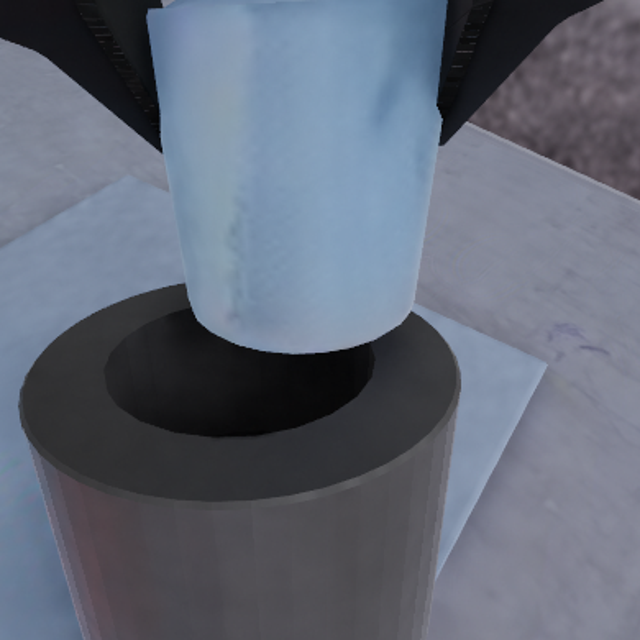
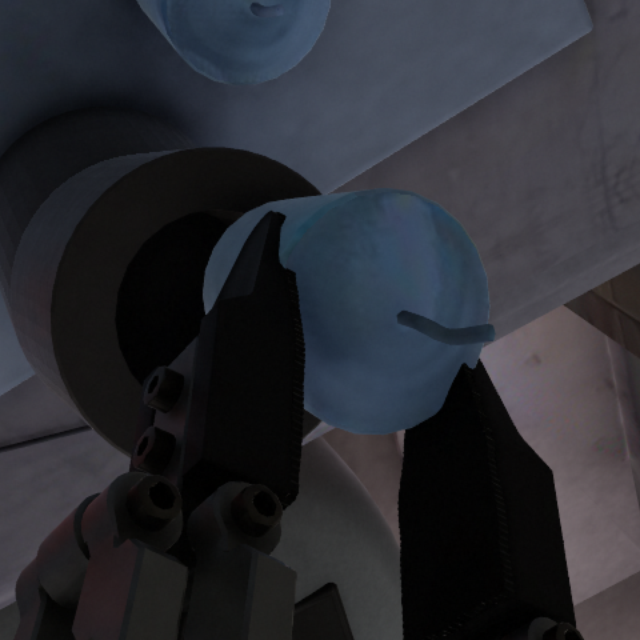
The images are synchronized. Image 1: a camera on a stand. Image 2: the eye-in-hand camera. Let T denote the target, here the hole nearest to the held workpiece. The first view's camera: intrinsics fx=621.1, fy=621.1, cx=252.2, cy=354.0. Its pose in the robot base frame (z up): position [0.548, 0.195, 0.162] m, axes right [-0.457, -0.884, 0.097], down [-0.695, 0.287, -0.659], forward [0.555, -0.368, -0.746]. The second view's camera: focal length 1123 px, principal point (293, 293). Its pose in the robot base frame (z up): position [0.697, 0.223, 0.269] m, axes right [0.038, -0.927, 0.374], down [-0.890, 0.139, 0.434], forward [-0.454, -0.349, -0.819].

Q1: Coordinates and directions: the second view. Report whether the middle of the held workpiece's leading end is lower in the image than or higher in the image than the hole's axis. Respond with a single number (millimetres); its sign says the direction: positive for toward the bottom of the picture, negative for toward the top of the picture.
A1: -7.6
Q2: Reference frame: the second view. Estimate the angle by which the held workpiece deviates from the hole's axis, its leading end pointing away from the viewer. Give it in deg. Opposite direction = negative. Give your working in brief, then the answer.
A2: If it were straight, the held workpiece would be seen about 23° from end-on
It's seen about 23° from end-on
Its rear end leans 23 - 23 = 0°
So: 0
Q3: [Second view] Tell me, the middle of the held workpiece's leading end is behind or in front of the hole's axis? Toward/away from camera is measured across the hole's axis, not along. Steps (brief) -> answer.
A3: The second view: leading end at (285, 289), hole at (217, 314)
The first view: leading end at (300, 304), hole at (238, 355)
Let g be the gap along the axis, d the offset away from the second view's camera, and s the offset downward in the second view
s ≈ -7.6 mm
In the second view it looks 10.5 mm out along the axis: 0.34 g + 0.94 d + 0.05 s = 10.5
In the first view it looks 7.1 mm out along the axis: 0.87 g + 0.02 d - 0.49 s = 7.1
Solving: g = 3.6 mm, d = 10.3 mm
So: behind
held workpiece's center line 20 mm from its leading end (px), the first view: (299, 172)
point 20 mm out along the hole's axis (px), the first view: (229, 220)
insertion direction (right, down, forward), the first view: [0.05, 0.87, 0.49]
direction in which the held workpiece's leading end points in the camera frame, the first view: [0.05, 0.87, 0.49]
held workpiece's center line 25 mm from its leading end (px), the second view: (342, 303)
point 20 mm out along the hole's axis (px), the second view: (256, 326)
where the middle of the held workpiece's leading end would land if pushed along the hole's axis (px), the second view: (278, 288)
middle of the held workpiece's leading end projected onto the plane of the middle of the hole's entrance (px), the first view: (301, 326)
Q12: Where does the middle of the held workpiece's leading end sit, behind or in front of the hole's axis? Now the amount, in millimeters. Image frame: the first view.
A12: 8.5 mm behind
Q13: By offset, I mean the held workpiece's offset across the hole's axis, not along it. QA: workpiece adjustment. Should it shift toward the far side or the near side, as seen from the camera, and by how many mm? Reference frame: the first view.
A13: Near side, 8.5 mm
